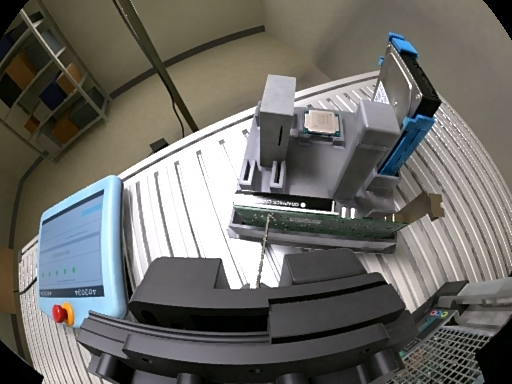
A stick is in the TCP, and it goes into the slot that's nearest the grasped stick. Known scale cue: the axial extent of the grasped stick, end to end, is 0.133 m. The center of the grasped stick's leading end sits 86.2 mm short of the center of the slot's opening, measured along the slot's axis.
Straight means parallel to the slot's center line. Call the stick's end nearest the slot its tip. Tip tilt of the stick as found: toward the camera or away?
As found, the tip is tilted 5° away from the camera.
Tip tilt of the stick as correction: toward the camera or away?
As correction, the tip should be tilted 5° toward the camera.
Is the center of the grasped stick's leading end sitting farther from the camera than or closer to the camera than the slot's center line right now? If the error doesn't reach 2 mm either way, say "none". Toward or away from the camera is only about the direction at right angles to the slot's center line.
Farther
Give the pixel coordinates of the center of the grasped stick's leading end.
(268, 220)
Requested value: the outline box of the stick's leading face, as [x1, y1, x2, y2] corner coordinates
[266, 213, 269, 226]
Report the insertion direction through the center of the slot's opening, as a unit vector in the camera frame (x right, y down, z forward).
[0.17, -0.91, 0.38]
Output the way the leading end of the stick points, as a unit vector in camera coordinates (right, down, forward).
[0.17, -0.87, 0.46]
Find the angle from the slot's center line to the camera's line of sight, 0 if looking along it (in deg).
51
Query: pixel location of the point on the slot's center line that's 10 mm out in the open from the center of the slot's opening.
(278, 144)
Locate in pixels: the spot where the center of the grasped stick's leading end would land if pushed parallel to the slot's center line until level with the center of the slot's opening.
(279, 141)
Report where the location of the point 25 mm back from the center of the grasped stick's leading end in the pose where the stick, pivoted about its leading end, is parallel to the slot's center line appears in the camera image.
(263, 248)
